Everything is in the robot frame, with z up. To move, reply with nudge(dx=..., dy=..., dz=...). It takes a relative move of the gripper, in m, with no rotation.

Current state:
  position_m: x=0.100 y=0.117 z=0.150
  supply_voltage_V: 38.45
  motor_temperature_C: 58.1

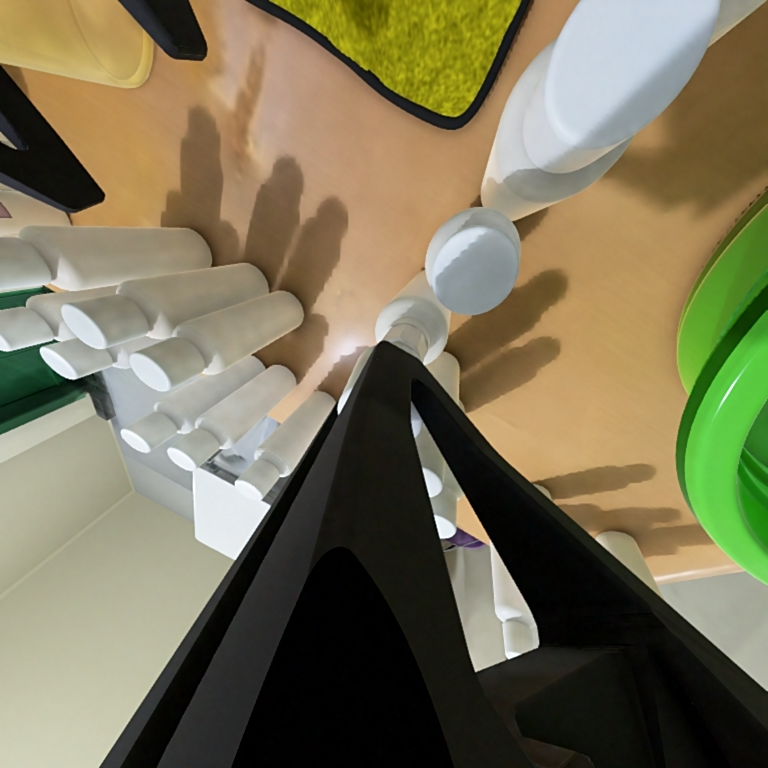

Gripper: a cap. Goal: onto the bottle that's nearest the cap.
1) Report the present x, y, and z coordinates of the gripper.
x=0.100 y=0.117 z=0.150
